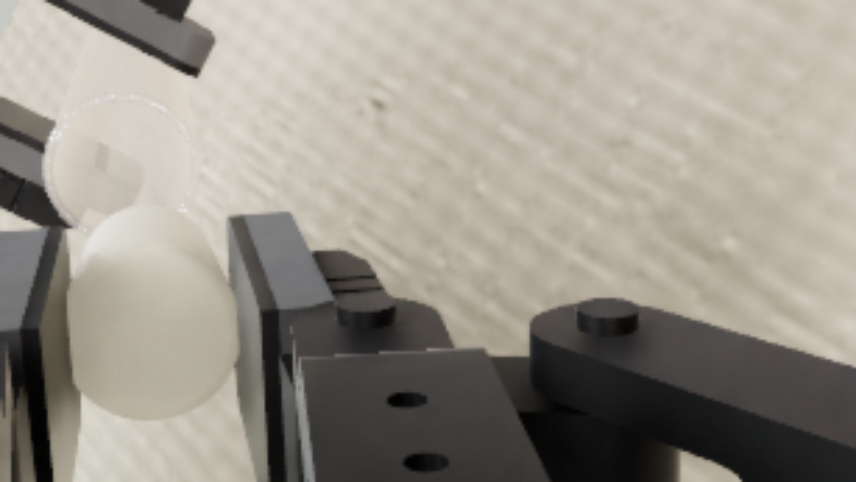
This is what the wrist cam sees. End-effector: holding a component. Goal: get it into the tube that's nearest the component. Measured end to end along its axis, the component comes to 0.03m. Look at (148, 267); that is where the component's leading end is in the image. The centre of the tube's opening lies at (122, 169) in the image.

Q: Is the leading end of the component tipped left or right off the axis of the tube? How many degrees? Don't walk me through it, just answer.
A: 1 degree left
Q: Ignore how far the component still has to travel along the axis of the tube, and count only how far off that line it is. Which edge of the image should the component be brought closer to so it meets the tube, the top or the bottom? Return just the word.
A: top
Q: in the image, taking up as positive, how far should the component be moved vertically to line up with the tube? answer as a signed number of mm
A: +10.2 mm
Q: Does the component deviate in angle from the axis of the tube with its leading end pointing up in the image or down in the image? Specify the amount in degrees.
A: 1 degree down
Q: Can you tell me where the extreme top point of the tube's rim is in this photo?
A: (120, 101)
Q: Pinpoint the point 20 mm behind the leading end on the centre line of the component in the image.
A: (149, 310)
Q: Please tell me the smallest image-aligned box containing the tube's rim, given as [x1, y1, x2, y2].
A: [53, 102, 190, 235]
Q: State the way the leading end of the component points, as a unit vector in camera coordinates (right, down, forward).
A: [-0.12, -0.21, 0.97]
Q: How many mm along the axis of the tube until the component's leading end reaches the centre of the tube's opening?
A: Unclear from nearly end-on: probably 0 to 20 mm. A look from the side would help.
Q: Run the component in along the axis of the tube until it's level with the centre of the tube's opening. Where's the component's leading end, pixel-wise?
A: (148, 245)
